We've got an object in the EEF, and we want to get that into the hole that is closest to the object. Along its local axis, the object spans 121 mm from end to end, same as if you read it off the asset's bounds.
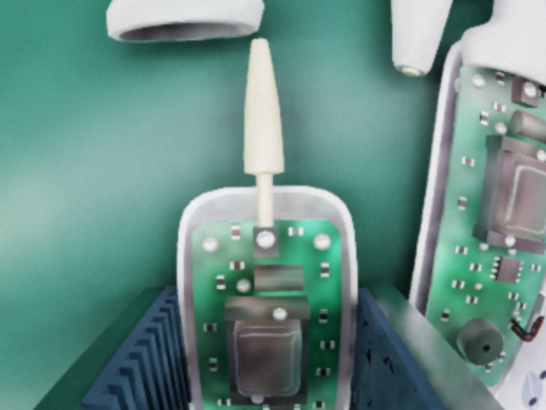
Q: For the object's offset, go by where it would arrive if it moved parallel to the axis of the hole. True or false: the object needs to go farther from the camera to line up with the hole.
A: False
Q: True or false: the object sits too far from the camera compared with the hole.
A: True
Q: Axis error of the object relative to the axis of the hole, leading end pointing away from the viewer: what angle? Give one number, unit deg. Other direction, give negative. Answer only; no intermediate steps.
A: 6
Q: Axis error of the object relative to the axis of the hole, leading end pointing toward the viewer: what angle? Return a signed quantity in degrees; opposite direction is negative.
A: -6
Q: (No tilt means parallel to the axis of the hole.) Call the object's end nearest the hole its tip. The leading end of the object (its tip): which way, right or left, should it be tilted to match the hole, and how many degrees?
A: Right, 4°
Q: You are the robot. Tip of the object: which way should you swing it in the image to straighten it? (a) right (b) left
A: a
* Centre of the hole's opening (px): (181, 31)
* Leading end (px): (259, 41)
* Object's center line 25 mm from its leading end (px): (264, 174)
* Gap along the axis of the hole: 0.9 mm
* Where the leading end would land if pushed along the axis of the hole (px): (259, 36)
